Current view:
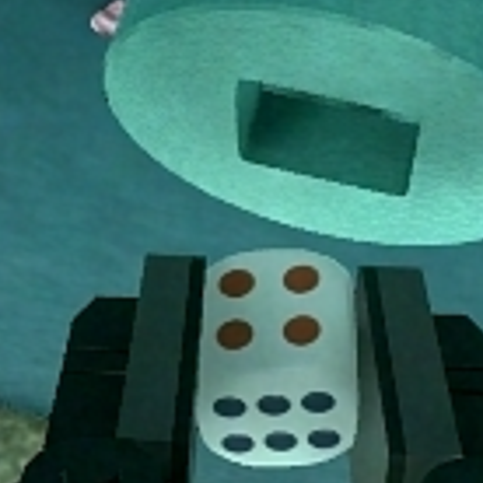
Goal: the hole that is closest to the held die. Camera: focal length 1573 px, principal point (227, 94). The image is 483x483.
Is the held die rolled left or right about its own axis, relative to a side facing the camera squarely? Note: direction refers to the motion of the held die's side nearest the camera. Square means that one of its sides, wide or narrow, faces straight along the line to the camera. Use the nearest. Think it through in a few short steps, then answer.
Across its leading end, its midline runs from (205, 298) to (356, 291)
Square to the camera, that would run from (204, 291) to (356, 298)
So it's rolled about 8° left
Final answer: left

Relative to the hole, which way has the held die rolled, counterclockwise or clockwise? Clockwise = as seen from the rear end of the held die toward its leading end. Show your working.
Across its leading end, its midline runs from (205, 298) to (356, 291)
Matched to the hole, that would run from (204, 290) to (356, 299)
So it's rolled about 9° counterclockwise
Final answer: counterclockwise

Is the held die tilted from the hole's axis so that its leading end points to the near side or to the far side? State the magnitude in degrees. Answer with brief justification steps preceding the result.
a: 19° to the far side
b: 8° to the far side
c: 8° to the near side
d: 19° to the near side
If it were straight, the held die would be seen about 69° from end-on
It's seen about 50° from end-on
Its rear end leans 69 - 50 = 19° to the near side, so its leading end points to the far side
Final answer: a

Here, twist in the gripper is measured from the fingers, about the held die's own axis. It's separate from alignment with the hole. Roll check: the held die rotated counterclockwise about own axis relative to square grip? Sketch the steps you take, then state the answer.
Across its leading end, its midline runs from (205, 298) to (356, 291)
Square in the fingers, that would run from (204, 290) to (356, 300)
So it's rolled about 10° counterclockwise
Final answer: yes

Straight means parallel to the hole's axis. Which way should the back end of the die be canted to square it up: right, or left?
It should be canted left.

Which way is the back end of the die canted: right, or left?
It's canted right.

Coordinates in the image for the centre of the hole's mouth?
(324, 140)

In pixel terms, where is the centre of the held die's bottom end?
(280, 295)

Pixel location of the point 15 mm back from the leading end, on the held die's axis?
(276, 401)

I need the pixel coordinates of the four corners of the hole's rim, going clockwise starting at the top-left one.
(234, 76), (422, 117), (407, 199), (237, 160)

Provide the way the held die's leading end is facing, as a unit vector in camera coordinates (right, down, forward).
[0.06, -0.68, 0.73]

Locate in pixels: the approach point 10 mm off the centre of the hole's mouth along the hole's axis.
(305, 212)

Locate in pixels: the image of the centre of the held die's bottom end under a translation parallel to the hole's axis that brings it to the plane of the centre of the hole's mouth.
(324, 131)

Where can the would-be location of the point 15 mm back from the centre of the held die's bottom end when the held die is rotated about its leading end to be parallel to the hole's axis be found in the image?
(247, 418)
